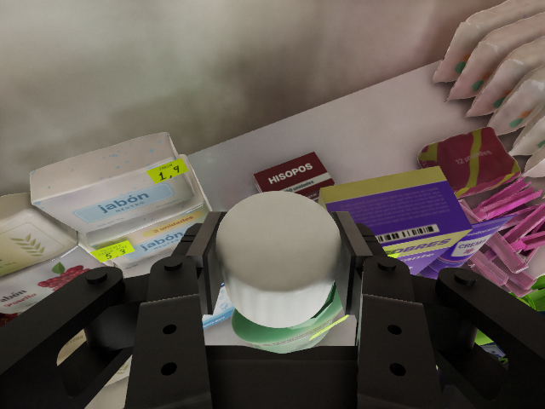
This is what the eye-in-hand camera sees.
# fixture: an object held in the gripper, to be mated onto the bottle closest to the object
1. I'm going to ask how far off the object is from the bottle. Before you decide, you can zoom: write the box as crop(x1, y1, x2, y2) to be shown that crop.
crop(160, 209, 360, 409)
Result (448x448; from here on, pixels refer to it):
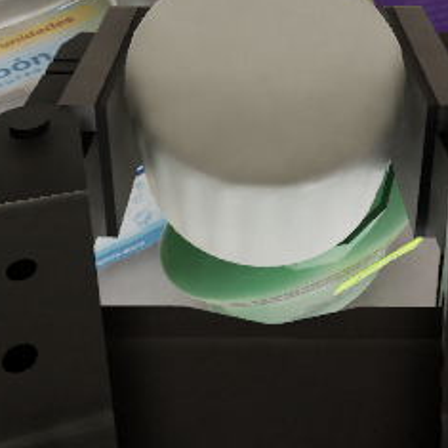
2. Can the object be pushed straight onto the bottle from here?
No. Swing the object's top 2.1° left and 9.4° toward the bottom of the picture, pivoting on its bottom. Shift the object 0.0075 m right and 0.0020 m toward the top of the picture. Then push it straight on.
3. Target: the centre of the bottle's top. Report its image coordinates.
(302, 154)
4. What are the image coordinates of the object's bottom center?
(263, 152)
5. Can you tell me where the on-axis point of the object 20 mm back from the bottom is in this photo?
(265, 102)
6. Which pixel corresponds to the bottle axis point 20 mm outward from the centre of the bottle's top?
(305, 126)
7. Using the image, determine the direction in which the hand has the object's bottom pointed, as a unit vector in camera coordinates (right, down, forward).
[0.00, 0.59, 0.81]
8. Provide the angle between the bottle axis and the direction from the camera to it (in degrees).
14.1
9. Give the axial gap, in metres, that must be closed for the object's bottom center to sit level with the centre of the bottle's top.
Unclear from nearly end-on: probably 0.0010 to 0.0160 m. A side view would help.
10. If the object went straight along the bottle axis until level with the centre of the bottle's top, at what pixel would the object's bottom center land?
(264, 165)
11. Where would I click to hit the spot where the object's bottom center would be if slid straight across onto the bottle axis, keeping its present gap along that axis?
(303, 141)
